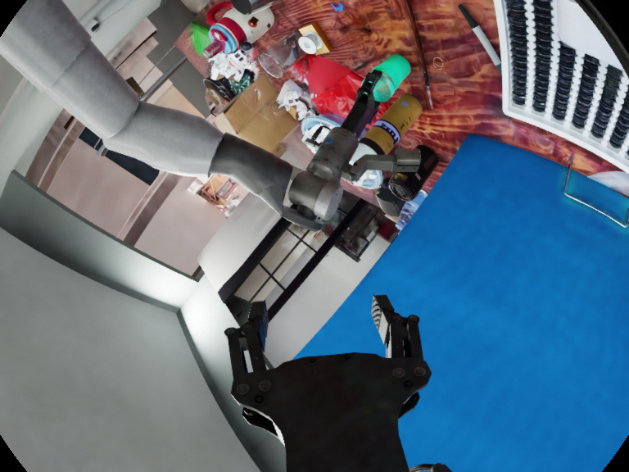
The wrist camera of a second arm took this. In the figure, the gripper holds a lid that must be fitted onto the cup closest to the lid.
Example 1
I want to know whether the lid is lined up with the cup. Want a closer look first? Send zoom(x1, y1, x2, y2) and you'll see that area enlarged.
zoom(320, 30, 420, 130)
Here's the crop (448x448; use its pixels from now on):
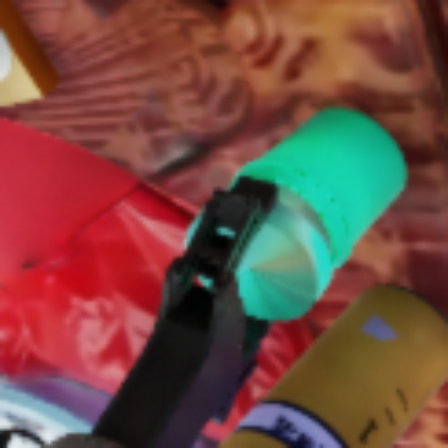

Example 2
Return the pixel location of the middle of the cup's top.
(279, 227)

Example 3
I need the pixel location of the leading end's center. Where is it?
(263, 248)

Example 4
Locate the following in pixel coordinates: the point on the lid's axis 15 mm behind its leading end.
(250, 267)

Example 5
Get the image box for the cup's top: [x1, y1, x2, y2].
[225, 174, 336, 279]

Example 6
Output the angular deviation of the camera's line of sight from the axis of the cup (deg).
50.2°

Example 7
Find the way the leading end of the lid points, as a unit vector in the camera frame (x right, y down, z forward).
[0.51, -0.85, 0.11]

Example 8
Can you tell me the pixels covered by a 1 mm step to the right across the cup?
2.2

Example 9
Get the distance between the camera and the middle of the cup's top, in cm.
55.6 cm

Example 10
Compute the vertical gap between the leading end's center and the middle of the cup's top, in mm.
14.2 mm

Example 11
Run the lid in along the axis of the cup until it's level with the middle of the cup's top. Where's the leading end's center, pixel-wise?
(280, 232)

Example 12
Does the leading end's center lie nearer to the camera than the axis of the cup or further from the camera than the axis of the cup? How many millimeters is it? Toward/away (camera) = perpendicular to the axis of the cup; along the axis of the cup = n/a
Hard to tell from this view: probably between 7.0 mm nearer and 5.0 mm further. A closer look or another angle would help.

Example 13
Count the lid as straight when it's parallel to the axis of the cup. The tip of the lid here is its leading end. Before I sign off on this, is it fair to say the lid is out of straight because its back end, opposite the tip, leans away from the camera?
No

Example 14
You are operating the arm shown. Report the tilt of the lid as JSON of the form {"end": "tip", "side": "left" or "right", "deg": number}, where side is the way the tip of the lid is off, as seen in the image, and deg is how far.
{"end": "tip", "side": "left", "deg": 7.7}
